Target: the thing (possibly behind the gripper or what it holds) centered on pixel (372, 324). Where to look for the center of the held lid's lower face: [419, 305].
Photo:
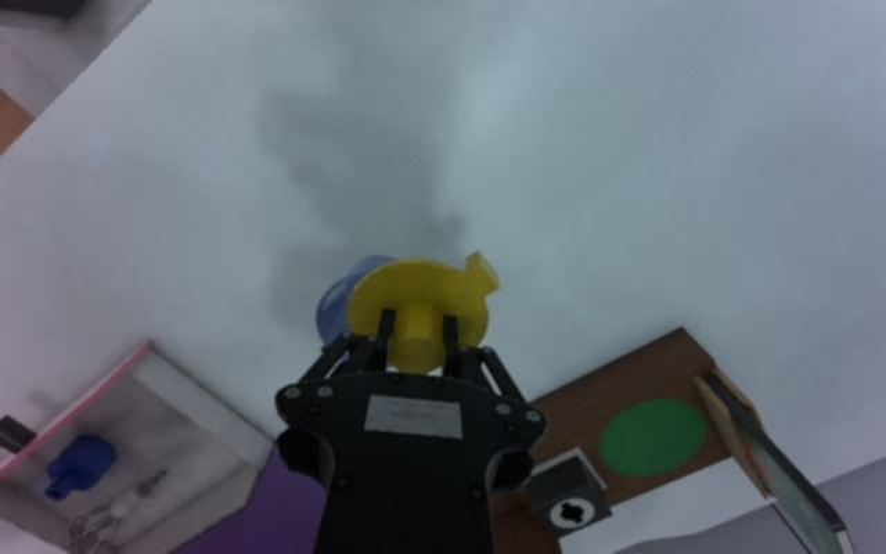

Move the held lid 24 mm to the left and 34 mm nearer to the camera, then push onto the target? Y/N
No. That move goes the wrong way. Tilt the held lid's tail end 10° nearer to the camera, pivoting on its leading end. Move the held lid 24 mm to the left and 34 mm further from the camera. Then guide it straight on.
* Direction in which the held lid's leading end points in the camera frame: [0.01, -0.59, 0.81]
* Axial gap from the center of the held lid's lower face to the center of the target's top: 29 mm
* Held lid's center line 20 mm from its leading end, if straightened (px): [418, 326]
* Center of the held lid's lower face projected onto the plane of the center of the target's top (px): [420, 280]
